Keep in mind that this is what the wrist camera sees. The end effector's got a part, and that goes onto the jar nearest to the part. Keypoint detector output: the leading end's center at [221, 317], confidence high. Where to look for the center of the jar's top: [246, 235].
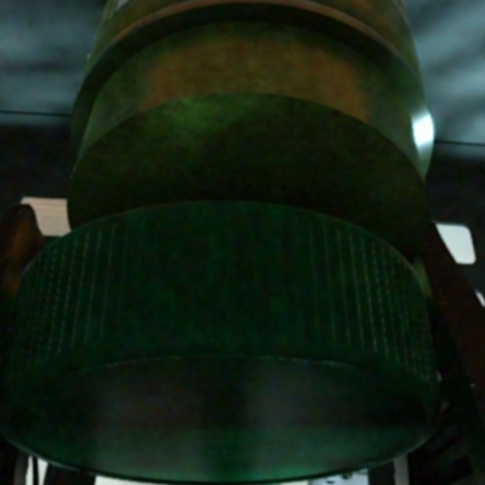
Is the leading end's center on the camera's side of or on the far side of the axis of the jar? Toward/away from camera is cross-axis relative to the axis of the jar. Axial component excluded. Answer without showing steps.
far side
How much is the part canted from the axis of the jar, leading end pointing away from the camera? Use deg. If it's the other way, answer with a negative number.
-5
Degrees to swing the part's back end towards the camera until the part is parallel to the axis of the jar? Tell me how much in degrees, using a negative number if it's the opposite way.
5
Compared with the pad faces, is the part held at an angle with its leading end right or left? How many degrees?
1 degree left
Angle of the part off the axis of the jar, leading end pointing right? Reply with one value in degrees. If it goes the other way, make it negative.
-3
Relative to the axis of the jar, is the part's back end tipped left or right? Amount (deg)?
3 degrees right
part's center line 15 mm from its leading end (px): [220, 404]
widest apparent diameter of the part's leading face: 403 px
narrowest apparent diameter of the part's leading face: 187 px
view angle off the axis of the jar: 51 degrees
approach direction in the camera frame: [0.05, -0.74, 0.67]
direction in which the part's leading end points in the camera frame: [-0.01, -0.80, 0.60]
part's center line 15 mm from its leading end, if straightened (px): [214, 401]
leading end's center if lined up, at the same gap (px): [244, 280]
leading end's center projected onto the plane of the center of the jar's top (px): [224, 274]
